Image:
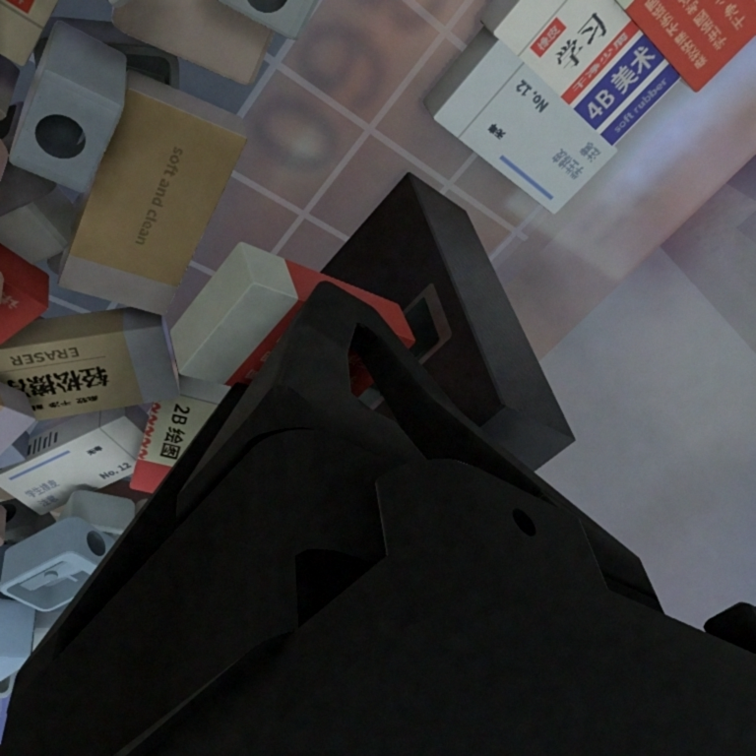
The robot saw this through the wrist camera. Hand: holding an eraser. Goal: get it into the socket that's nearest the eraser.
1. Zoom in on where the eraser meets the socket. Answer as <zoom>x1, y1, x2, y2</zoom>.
<zoom>170, 130, 530, 490</zoom>
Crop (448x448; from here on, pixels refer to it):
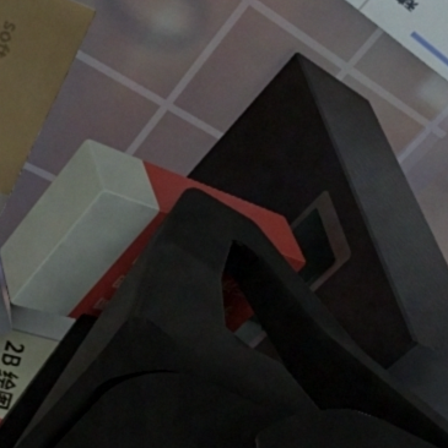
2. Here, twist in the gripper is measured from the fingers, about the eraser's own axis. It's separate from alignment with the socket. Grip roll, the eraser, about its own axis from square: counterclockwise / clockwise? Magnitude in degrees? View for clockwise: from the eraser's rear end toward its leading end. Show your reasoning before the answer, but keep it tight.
Across its leading end, its midline runs from [206, 329] to [297, 238]
Square in the fingers, that would run from [206, 330] to [296, 237]
So it's rolled about 2° clockwise
=> Clockwise, 2°
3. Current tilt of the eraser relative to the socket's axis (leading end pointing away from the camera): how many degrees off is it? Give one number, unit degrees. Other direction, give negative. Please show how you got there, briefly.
If it were straight, the eraser would be seen about 57° from end-on
It's seen about 48° from end-on
Its rear end leans 57 - 48 = 9° closer to the camera, so its leading end points farther from the camera
=> 9
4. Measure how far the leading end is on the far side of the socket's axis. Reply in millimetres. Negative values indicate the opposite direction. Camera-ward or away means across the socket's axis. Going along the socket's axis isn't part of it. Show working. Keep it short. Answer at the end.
Leading end at [249, 285], socket at [272, 285]
Gap along the axis ≈ 3.6 mm
Pushed straight in, it lands at [264, 292]
Its miss has a component of 4.4 px farther from the camera
Scale that way ≈ 3.0 px/mm
Offset = 4.4 / 3.0 = 1.5 mm
=> 1.5
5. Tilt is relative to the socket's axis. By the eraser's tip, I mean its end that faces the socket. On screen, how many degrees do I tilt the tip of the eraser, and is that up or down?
6°, down
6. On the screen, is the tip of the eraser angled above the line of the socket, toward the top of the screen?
Yes
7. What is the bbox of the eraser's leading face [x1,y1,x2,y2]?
[197, 215, 308, 353]
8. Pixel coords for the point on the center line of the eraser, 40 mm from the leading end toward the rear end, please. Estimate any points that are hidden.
[68, 229]
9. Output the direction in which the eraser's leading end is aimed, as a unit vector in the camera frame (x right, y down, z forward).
[0.71, 0.21, 0.68]
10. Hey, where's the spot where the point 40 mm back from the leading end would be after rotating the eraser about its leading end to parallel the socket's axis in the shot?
[63, 197]
